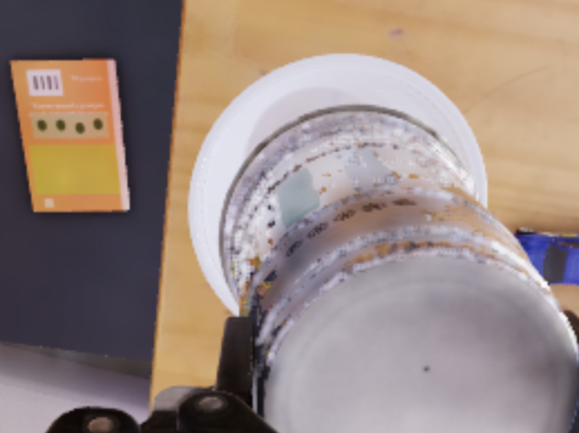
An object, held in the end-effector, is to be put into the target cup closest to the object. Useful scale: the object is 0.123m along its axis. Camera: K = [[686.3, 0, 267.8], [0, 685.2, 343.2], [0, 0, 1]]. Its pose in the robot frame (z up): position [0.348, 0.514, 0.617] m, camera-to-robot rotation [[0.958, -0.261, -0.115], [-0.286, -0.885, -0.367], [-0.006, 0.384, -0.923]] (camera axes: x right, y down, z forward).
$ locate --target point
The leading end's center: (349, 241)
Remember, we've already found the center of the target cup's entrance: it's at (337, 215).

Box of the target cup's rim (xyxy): [195, 62, 479, 346]
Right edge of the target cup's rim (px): (479, 215)
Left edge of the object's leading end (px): (218, 241)
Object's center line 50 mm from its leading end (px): (368, 287)
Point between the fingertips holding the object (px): (391, 341)
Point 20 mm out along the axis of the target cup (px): (342, 227)
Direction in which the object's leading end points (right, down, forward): [0.00, -0.41, 0.91]
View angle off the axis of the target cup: 13 degrees
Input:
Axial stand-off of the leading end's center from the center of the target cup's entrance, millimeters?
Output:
Unclear when looking along the axis: roughly 6 to 34 mm. A side view would settle it.
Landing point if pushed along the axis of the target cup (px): (344, 228)
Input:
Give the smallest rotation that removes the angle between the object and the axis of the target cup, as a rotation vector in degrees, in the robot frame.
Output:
[-1, 0, 0]
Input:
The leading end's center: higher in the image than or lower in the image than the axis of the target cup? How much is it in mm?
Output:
Lower, 5.1 mm
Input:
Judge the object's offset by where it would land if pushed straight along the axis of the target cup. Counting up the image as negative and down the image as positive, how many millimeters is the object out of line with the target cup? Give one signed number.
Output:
+5.1 mm
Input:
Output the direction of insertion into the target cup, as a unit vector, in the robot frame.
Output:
[0.00, 0.00, -1.00]
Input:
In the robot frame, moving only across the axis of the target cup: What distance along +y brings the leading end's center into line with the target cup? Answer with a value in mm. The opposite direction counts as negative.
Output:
5.7
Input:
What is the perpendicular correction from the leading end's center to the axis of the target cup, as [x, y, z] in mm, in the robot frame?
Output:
[-1.1, 5.7, 0.0]
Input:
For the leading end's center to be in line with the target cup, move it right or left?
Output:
Left
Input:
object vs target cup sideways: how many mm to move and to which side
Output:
2.7 mm, left
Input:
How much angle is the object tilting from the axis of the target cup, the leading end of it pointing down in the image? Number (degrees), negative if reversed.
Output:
-1
